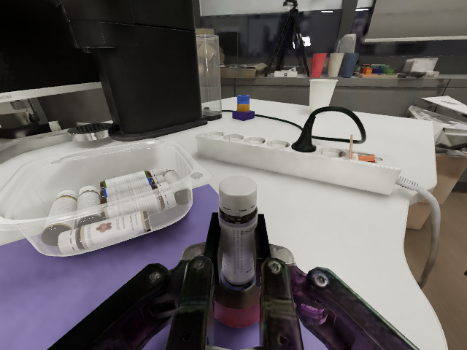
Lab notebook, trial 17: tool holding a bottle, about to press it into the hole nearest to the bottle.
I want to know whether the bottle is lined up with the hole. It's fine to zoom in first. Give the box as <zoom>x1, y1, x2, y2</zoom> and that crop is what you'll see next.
<zoom>160, 170, 320, 330</zoom>
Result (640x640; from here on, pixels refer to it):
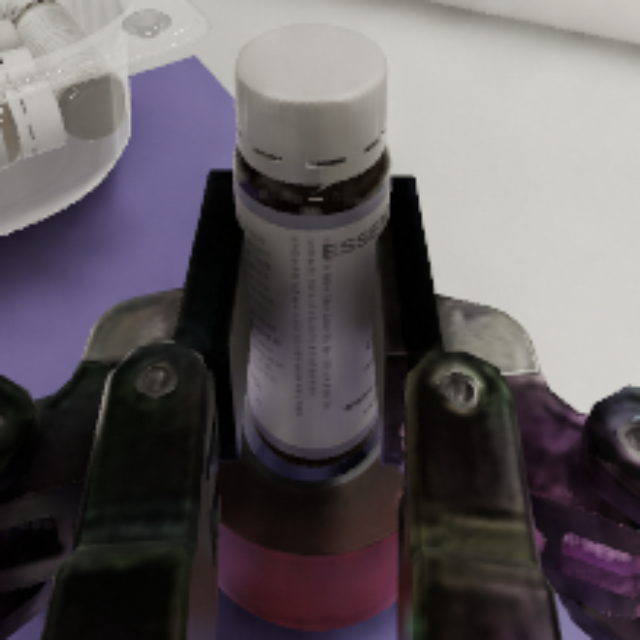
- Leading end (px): (314, 410)
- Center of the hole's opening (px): (313, 409)
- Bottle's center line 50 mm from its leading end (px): (312, 205)
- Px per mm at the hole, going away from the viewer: 4.9
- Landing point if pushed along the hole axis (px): (314, 418)
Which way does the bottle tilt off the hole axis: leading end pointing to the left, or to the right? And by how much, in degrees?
Right, 1°
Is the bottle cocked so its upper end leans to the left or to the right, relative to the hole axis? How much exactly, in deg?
Left, 1°
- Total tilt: 1°
